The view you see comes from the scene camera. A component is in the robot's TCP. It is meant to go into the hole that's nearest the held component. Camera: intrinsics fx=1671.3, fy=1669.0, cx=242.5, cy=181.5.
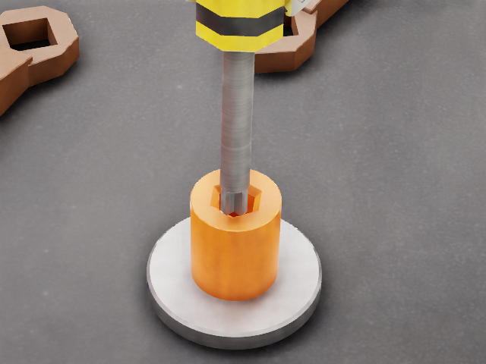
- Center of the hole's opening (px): x=235, y=198
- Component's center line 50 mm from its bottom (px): x=238, y=72
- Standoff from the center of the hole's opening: 2.0 mm
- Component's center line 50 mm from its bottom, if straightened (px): x=236, y=84
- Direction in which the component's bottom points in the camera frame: [-0.03, 0.79, 0.61]

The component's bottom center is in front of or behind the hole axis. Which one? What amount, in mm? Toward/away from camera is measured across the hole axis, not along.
In front, 7.0 mm

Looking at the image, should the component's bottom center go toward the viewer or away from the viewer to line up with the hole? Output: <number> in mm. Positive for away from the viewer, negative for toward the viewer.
7.0

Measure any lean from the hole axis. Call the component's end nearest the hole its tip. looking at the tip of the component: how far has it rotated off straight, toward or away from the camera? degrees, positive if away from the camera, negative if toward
-6°

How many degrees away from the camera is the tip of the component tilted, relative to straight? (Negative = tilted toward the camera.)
-6°
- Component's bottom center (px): x=233, y=209

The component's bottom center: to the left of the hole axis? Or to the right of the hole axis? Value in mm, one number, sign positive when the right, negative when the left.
-0.6
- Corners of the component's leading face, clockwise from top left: x=221, y=201, x=246, y=202, x=246, y=217, x=221, y=217
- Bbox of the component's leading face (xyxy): [221, 201, 246, 217]
